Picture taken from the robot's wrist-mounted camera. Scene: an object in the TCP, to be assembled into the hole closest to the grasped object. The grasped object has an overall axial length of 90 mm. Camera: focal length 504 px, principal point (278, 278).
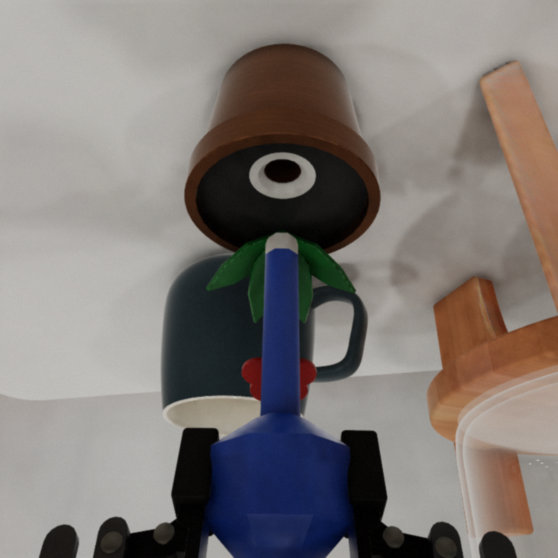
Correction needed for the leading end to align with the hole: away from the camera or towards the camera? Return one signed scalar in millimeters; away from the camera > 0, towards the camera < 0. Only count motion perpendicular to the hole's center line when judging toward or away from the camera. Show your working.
Leading end at (281, 240), hole at (282, 176)
Gap along the axis ≈ 22.4 mm
Pushed straight in, it lands at (282, 187)
Its miss has a component of 10.2 px away from the camera
Scale that way ≈ 2.05 px/mm
Offset = 10.2 / 2.05 = 5.0 mm
So: -5.0
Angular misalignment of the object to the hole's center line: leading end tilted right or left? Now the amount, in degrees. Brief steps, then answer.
Leading end at (281, 240)
50 mm back along its center line: (280, 391)
If it were straight, that would be at (278, 394)
The difference has a component of 1.9 px right
At about 3.82 px/mm, that's 1.9 / 3.82 = 0.5 mm
Its back end leans asin(0.5 / 50) = 1° that way, so its leading end points left
So: Left, 1 degree
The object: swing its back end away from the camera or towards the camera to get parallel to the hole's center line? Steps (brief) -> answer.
If it were straight, the object would be seen about 54° from end-on
It's seen about 51° from end-on
Its back end leans 54 - 51 = 3° towards the camera, so its leading end points away from the camera
So: Away
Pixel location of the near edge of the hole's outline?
(282, 160)
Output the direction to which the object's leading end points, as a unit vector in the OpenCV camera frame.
[0.01, -0.82, 0.57]
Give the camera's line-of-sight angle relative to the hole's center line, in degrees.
47 degrees
